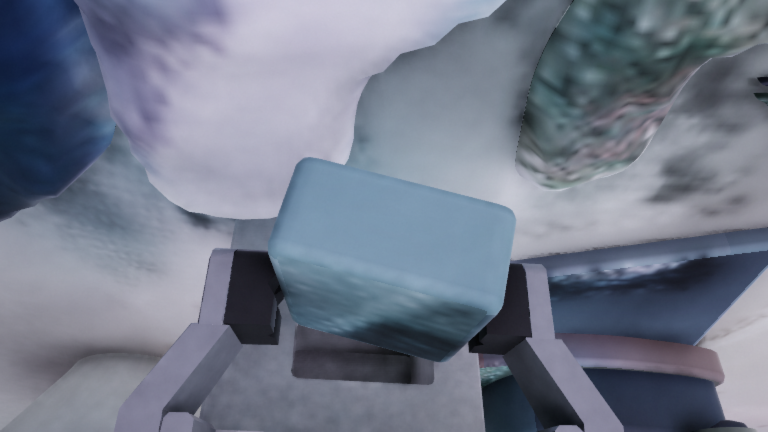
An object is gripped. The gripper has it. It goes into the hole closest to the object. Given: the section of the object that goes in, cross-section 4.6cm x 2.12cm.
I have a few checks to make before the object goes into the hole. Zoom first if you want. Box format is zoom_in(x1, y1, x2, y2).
zoom_in(150, 12, 570, 432)
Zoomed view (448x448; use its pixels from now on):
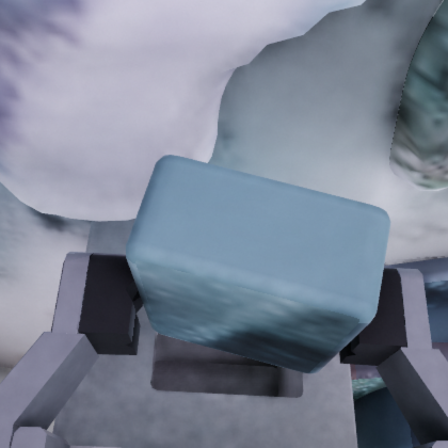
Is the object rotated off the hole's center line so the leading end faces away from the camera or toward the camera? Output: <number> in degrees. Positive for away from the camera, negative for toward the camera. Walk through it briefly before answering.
If it were straight, the object would be seen about 25° from end-on
It's seen about 15° from end-on
Its rear end leans 25 - 15 = 10° toward the camera, so its leading end points away from the camera
So: 10
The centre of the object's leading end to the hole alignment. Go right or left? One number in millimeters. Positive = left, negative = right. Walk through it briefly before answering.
Leading end at [242, 317], hole at [228, 358]
Gap along the axis ≈ 32.4 mm
Pushed straight in, it lands at [227, 359]
Its miss has a component of 0.8 px left
Scale that way ≈ 3.15 px/mm
Offset = 0.8 / 3.15 = 0.3 mm
So: -0.3
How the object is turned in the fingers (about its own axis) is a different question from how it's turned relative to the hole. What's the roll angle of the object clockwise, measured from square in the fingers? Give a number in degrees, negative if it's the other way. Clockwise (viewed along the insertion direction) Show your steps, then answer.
Across its leading end, its midline runs from [165, 297] to [320, 338]
Square in the fingers, that would run from [162, 314] to [322, 321]
So it's rolled about 13° clockwise
So: 13
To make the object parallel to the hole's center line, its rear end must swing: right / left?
right
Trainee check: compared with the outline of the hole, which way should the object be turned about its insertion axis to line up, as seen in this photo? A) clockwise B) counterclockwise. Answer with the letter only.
B
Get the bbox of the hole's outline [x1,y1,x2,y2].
[149, 319, 303, 398]
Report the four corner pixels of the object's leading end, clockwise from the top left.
[177, 262], [327, 302], [312, 376], [154, 333]
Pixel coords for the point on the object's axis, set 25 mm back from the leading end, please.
[247, 290]
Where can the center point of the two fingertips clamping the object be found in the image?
[244, 264]
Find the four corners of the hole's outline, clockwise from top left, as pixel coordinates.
[156, 319], [300, 329], [303, 398], [149, 390]
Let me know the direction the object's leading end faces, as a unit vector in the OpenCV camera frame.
[-0.06, 0.41, 0.91]
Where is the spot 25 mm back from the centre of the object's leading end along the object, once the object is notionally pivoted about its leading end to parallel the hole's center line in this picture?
[258, 274]
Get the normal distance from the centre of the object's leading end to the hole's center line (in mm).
0.5 mm
